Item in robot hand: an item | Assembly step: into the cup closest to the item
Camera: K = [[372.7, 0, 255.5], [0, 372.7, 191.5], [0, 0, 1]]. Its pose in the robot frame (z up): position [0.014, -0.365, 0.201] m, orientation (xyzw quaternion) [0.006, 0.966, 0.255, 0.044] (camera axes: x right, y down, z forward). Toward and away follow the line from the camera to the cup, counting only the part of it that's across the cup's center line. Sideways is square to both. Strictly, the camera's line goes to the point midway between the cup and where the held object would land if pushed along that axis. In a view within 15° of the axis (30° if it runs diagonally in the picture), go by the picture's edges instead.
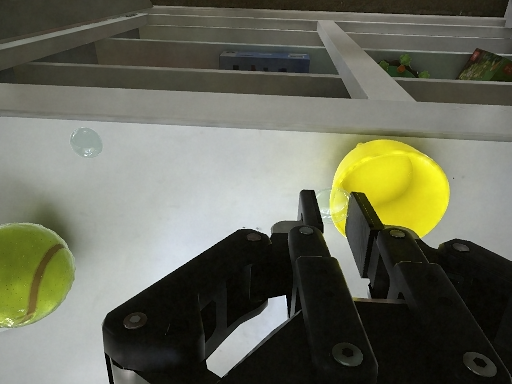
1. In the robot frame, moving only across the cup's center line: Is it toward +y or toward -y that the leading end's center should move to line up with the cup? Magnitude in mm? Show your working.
Move to the right ≈ 25.6 mm, along [-0.94, -0.34, 0.00]
Move further from the camera ≈ 21.3 mm, along [-0.34, 0.94, 0.00]
y: 25.6 × -0.34 + 21.3 × 0.94 = 11.3 mm
Final answer: +y, 11.3 mm
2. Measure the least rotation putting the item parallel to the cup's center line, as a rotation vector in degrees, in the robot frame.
[7, 2, 0]
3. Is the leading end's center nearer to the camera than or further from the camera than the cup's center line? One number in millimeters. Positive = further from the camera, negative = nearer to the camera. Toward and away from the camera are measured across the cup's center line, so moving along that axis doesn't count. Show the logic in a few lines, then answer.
Leading end at [330, 201], cup at [388, 203]
Gap along the axis ≈ 17.5 mm
Pushed straight in, it lands at [326, 183]
Its miss has a component of 36.5 px nearer to the camera
Scale that way ≈ 1.71 px/mm
Offset = 36.5 / 1.71 = 21.3 mm
Final answer: -21.3
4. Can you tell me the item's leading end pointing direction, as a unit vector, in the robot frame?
[0.03, -0.12, -0.99]
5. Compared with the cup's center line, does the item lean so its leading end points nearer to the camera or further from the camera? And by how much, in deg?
Nearer, 7 degrees
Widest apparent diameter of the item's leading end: 42 px
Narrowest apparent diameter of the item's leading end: 32 px
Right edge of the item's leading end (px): [350, 196]
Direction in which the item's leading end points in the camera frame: [0.05, -0.60, 0.80]
